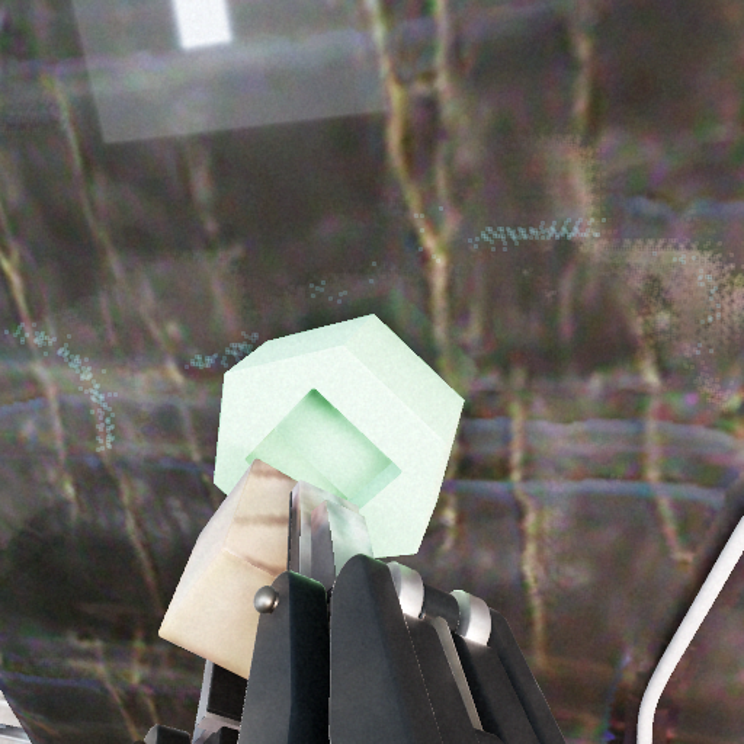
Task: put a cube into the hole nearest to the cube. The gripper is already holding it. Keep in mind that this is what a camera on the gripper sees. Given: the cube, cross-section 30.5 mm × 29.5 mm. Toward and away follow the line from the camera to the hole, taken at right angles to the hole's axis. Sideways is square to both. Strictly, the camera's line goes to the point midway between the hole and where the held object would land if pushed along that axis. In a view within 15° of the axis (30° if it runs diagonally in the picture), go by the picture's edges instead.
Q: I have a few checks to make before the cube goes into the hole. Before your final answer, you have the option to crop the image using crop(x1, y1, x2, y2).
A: crop(60, 290, 420, 650)
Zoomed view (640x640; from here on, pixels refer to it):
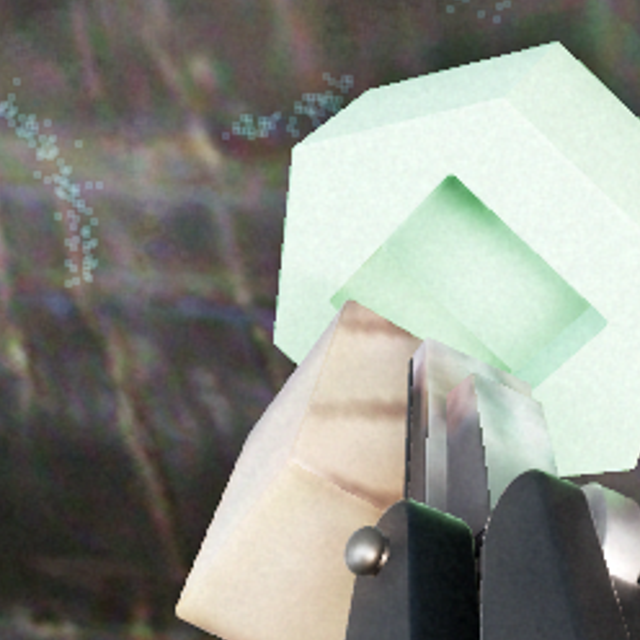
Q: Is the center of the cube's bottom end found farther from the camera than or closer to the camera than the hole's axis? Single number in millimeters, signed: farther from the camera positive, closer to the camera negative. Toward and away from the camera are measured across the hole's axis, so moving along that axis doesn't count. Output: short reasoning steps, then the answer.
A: Leading end at (384, 415), hole at (463, 311)
Gap along the axis ≈ 18.6 mm
Pushed straight in, it lands at (433, 350)
Its miss has a component of 49.1 px farther from the camera
Scale that way ≈ 5.12 px/mm
Offset = 49.1 / 5.12 = 9.6 mm
So: 9.6
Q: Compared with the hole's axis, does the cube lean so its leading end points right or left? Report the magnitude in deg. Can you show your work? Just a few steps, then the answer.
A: Leading end at (384, 415)
30 mm back along its center line: (342, 572)
If it were straight, that would be at (284, 552)
The difference has a component of 57.9 px right
At about 8.11 px/mm, that's 57.9 / 8.11 = 7.1 mm
Its back end leans asin(7.1 / 30) = 14° that way, so its leading end points left
So: left, 14°
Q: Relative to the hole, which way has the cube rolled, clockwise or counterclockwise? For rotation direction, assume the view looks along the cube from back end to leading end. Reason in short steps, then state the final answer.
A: Across its leading end, its midline runs from (296, 366) to (470, 463)
Matched to the hole, that would run from (302, 359) to (463, 469)
So it's rolled about 6° counterclockwise
So: counterclockwise
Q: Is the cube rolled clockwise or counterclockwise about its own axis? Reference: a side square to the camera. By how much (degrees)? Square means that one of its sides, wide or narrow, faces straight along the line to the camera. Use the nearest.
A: clockwise, 19°
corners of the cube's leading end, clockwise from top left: (349, 293), (526, 396), (416, 526), (247, 435)
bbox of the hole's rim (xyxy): [327, 171, 610, 440]
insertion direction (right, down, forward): [0.29, -0.36, 0.89]
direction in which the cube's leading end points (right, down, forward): [0.05, -0.44, 0.90]
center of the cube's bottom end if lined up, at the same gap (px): (417, 375)
